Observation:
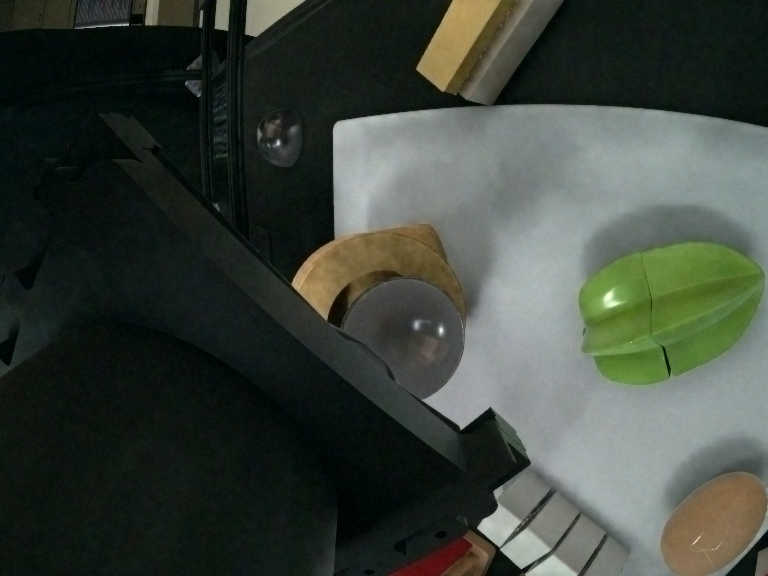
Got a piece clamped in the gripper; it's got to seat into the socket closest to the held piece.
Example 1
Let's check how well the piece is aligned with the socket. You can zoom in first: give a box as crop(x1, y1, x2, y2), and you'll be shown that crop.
crop(280, 240, 490, 450)
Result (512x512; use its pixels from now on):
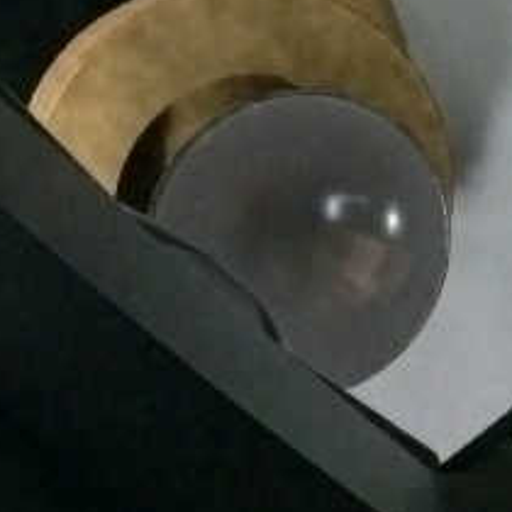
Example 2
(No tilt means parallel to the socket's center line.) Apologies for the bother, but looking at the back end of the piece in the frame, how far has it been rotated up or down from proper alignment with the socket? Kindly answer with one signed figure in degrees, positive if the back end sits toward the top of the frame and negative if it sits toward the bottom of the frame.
+3°
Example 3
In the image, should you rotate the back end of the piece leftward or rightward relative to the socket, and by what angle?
Rightward, 4°
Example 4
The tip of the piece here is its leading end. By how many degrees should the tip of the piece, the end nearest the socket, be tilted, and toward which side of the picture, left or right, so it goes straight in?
4° to the left
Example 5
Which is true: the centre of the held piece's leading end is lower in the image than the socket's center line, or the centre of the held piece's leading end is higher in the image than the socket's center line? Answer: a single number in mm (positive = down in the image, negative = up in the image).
2
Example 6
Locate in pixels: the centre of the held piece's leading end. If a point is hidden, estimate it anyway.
(265, 222)
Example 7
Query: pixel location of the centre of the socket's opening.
(253, 212)
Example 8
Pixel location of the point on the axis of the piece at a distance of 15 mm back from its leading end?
(287, 237)
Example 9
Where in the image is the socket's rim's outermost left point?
(112, 221)
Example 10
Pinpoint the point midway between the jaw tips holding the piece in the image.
(205, 298)
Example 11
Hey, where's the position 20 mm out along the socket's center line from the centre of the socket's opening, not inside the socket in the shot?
(289, 237)
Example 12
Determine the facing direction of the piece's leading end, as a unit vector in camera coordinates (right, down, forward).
[-0.23, -0.06, 0.97]
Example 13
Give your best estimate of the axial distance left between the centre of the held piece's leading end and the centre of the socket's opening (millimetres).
1
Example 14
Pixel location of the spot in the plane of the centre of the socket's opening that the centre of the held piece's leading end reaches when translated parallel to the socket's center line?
(264, 221)
